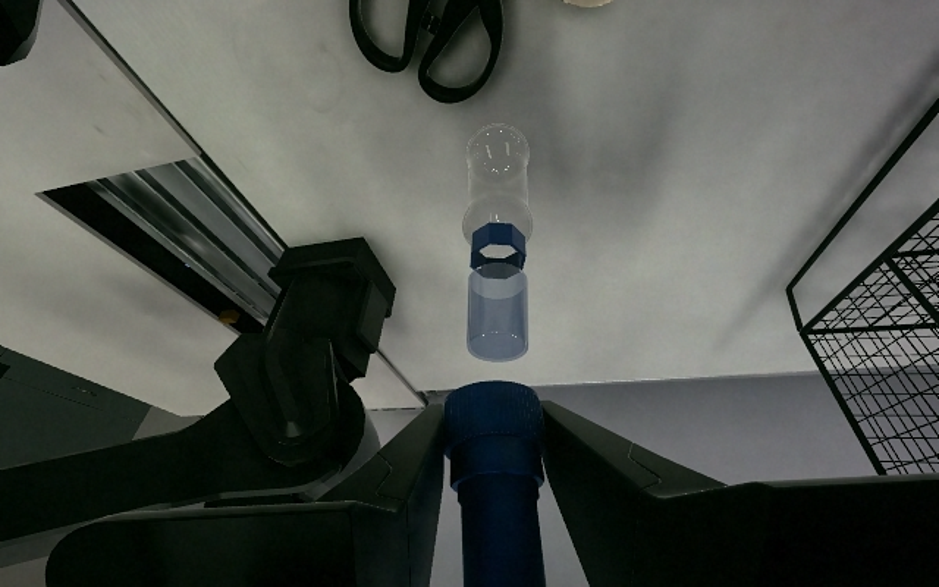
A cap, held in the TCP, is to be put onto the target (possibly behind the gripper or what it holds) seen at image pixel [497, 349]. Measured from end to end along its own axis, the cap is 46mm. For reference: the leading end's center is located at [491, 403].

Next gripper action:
Tilt the cap's rear end 5° left and 5° away from the camera, pivoting on its leading end. Move the cap 1.8 mm right and 3.1 mm away from the camera. Then slide it straight on.
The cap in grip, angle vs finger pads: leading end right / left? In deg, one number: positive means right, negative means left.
1
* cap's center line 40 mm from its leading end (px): [504, 577]
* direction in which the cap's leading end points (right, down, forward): [-0.03, -0.74, 0.67]
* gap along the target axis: 19.5 mm
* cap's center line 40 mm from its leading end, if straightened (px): [489, 577]
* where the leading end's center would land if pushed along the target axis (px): [491, 344]
